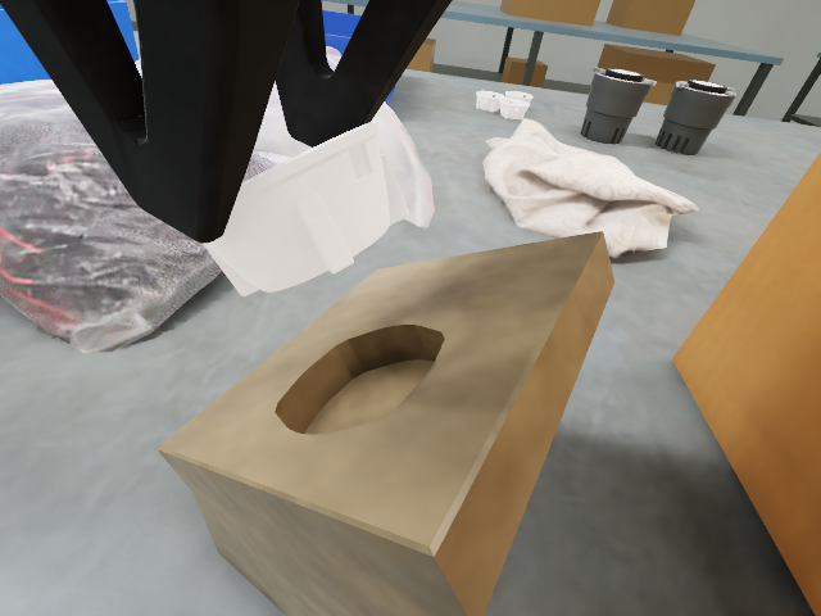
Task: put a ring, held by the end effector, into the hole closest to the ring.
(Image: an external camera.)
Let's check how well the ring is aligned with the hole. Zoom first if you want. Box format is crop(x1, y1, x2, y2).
crop(150, 160, 600, 610)
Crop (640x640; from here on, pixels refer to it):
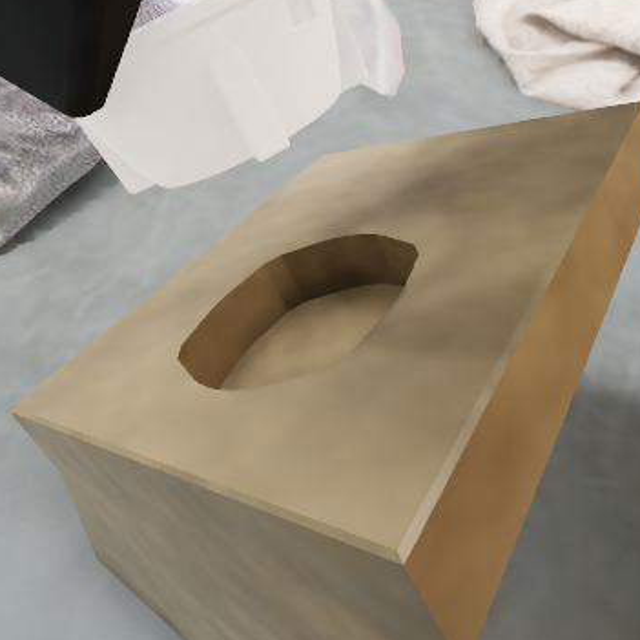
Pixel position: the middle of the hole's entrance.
[297, 301]
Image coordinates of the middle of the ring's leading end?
[250, 134]
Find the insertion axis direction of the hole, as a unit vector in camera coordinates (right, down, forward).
[0.38, 0.85, 0.37]
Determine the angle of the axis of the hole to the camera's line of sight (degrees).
64°
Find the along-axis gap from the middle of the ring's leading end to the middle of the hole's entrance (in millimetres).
24.7 mm
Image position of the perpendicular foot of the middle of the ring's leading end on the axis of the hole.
[218, 153]
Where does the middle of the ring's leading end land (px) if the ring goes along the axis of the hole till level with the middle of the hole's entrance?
[324, 280]
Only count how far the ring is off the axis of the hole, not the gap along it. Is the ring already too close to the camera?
No
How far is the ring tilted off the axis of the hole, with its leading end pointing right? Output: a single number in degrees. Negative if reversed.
2
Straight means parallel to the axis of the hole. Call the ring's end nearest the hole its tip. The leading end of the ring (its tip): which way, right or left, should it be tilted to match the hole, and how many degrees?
Left, 2°
